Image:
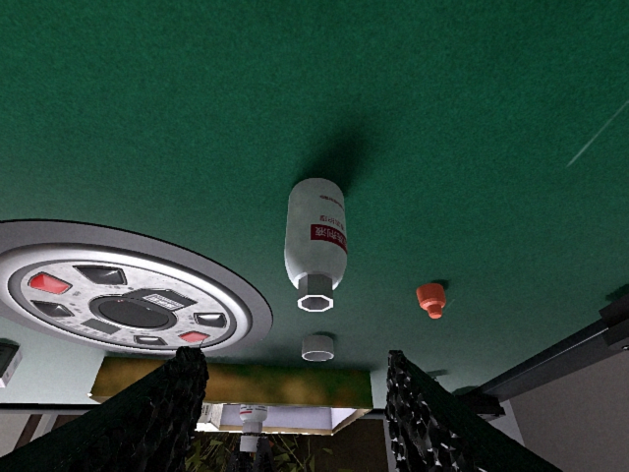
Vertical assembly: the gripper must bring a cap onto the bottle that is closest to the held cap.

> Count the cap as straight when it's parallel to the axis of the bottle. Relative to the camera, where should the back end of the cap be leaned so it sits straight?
Toward the camera

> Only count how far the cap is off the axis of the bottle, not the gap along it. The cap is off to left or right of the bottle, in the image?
Right
